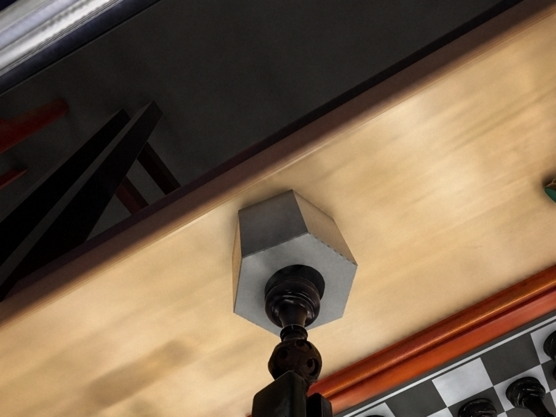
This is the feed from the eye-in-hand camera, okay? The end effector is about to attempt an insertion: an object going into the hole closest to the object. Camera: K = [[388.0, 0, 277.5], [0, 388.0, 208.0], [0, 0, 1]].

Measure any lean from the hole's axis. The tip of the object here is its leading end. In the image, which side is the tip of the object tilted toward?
Right

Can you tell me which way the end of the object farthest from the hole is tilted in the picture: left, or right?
Left

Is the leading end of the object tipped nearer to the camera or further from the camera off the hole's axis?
Further

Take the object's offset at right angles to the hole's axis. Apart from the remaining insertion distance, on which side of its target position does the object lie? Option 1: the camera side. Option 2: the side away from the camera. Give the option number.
2

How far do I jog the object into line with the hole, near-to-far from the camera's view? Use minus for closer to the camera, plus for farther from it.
-3 mm
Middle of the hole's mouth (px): [295, 290]
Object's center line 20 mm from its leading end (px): [293, 325]
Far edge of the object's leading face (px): [297, 318]
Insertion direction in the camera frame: [-0.12, -0.45, 0.89]
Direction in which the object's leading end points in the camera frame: [0.01, -0.44, 0.90]
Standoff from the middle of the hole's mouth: 0.2 cm
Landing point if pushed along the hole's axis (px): [291, 295]
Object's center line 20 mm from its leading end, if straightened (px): [298, 325]
